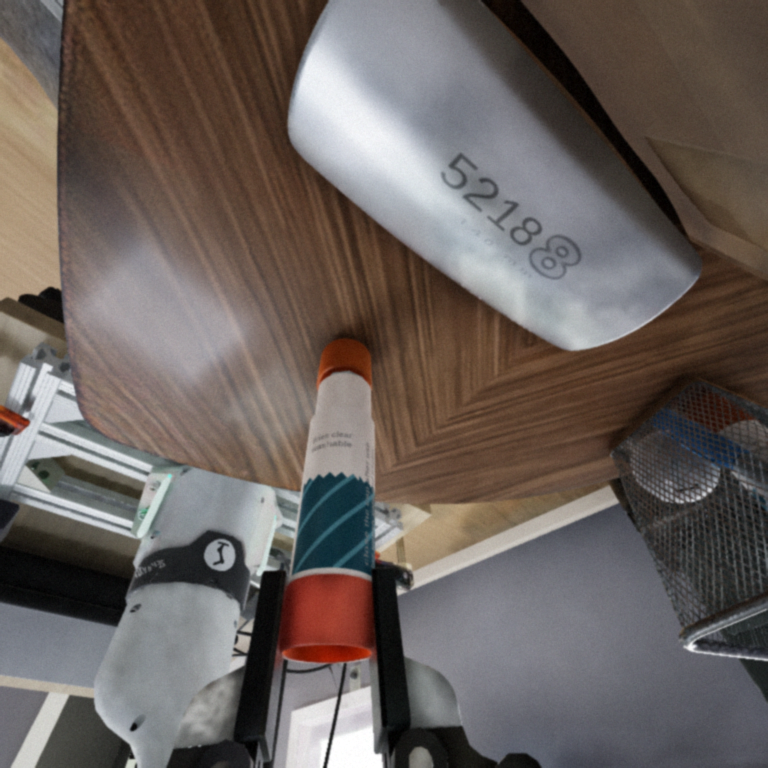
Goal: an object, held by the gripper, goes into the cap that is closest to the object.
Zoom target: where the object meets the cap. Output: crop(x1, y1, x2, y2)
crop(160, 280, 470, 590)
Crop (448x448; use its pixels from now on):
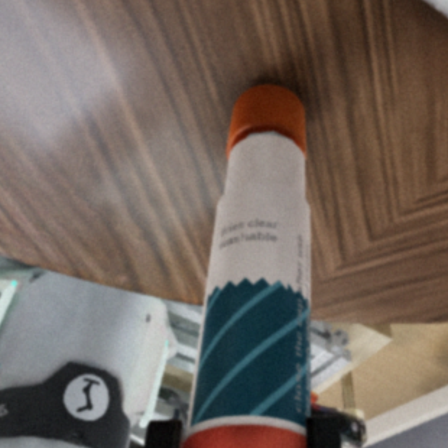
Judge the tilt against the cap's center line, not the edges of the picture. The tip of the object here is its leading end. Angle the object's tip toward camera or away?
away
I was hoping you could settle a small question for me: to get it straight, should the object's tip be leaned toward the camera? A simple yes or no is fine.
No
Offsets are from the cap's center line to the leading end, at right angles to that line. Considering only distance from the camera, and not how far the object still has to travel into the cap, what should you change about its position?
Move it farther from the camera
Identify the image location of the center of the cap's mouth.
(266, 154)
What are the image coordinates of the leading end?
(267, 152)
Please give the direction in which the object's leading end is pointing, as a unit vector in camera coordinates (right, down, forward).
[-0.02, -0.72, 0.69]
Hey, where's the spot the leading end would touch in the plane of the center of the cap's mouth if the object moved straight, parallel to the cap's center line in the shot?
(268, 137)
